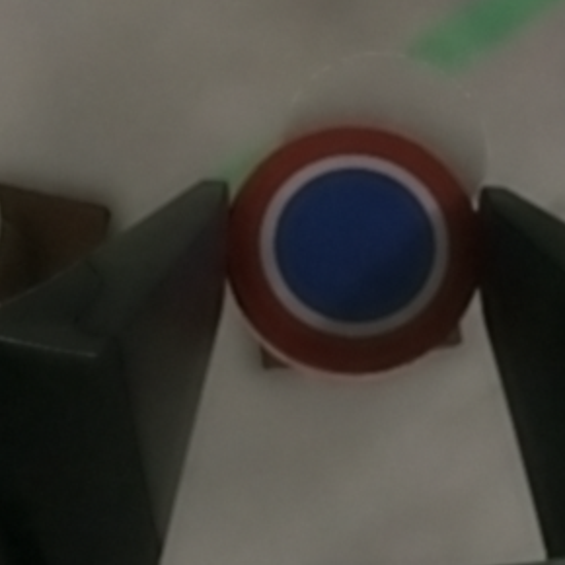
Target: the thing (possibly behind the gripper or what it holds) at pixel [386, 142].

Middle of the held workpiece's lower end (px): [348, 263]
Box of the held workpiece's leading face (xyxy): [229, 154, 464, 381]
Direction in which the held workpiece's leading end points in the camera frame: [-0.02, 0.44, 0.90]
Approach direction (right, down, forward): [-0.01, 0.45, 0.89]
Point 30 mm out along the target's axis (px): [410, 59]
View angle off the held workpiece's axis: 14.6 degrees
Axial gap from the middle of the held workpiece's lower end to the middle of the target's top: 1.6 mm
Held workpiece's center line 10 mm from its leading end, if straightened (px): [353, 247]
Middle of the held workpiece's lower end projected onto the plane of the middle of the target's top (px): [348, 265]

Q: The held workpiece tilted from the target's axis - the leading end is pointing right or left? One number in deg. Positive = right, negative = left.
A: -0.4

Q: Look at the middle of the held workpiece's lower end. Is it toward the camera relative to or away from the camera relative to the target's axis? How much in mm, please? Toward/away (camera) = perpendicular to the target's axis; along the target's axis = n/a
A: Toward, 24.5 mm

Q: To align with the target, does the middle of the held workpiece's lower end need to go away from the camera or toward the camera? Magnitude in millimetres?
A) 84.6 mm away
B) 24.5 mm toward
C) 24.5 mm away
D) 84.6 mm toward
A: C
